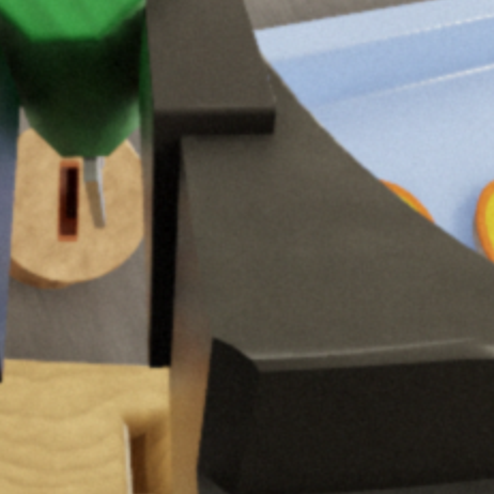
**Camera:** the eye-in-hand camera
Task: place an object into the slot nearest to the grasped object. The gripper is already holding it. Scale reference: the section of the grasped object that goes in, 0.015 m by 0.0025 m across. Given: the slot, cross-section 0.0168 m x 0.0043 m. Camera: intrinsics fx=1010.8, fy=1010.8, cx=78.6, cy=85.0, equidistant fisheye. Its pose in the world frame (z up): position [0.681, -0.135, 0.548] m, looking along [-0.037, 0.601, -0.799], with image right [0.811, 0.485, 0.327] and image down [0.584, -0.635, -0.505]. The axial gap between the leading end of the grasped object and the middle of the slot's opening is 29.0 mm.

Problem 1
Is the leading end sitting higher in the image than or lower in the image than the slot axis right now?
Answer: Higher

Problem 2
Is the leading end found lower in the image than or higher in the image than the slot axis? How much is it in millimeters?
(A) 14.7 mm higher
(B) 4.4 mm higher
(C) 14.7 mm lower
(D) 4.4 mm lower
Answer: B

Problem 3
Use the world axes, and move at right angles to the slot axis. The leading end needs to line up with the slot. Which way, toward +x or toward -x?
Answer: -x

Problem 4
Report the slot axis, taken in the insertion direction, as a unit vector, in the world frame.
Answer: [0.00, 0.60, -0.80]

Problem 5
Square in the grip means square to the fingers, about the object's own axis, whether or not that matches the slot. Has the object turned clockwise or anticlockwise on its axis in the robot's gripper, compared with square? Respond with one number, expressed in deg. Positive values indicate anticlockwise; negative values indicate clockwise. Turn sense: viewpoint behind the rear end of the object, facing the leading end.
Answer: 0

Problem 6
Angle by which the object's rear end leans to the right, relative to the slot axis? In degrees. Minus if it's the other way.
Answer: -1

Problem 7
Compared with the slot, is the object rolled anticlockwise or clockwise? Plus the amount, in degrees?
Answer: Anticlockwise, 3°

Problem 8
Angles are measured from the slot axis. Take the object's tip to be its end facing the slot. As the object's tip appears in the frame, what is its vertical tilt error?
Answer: Tip tilted down

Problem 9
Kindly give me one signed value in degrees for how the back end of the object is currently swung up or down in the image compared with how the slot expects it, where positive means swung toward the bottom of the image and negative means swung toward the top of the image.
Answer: -15°

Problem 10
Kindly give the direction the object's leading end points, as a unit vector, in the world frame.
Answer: [0.17, 0.42, -0.89]
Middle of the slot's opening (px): (68, 201)
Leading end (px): (99, 193)
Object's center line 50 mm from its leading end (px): (90, 139)
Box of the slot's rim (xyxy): [58, 166, 78, 235]
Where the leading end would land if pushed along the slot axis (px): (100, 183)
